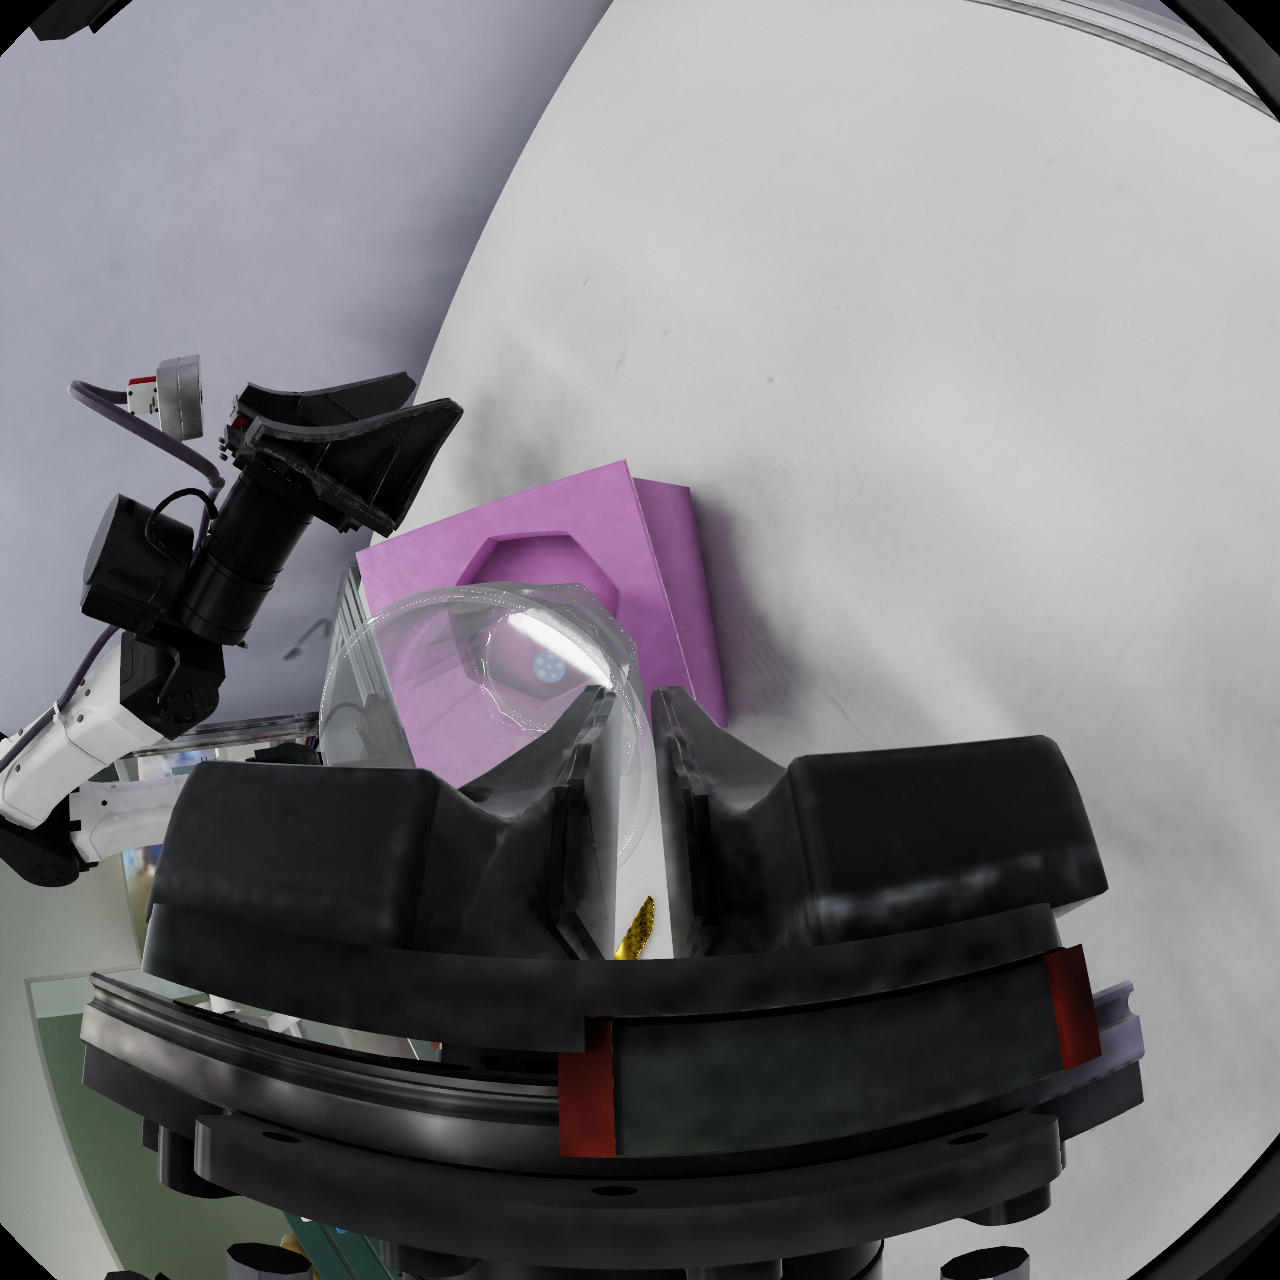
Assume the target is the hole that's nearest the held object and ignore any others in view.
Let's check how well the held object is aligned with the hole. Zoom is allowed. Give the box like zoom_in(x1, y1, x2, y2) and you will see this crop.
zoom_in(390, 490, 790, 890)
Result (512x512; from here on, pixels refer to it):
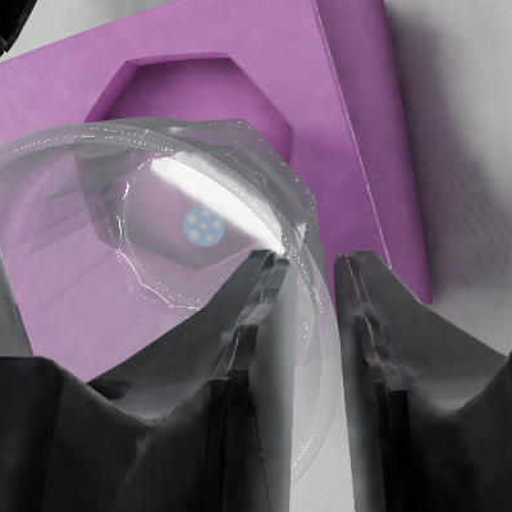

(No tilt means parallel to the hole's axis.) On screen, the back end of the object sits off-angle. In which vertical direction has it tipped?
Down

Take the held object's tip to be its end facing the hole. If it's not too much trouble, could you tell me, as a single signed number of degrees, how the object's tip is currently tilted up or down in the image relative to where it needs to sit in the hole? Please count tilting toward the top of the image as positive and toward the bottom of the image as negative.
+8.9°

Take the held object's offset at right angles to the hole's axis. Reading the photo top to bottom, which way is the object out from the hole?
Toward the bottom

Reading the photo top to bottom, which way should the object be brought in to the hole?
Toward the top
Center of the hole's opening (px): [180, 162]
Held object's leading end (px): [204, 224]
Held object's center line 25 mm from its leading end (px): [185, 250]
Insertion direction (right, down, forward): [0.06, -0.07, 1.00]
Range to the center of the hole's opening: 22.9 cm

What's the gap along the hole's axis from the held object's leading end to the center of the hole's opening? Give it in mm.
Can't tell exactly when looking along the axis: about 1 to 25 mm. A side view would help.
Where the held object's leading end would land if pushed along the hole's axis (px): [209, 222]
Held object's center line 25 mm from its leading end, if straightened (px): [184, 235]
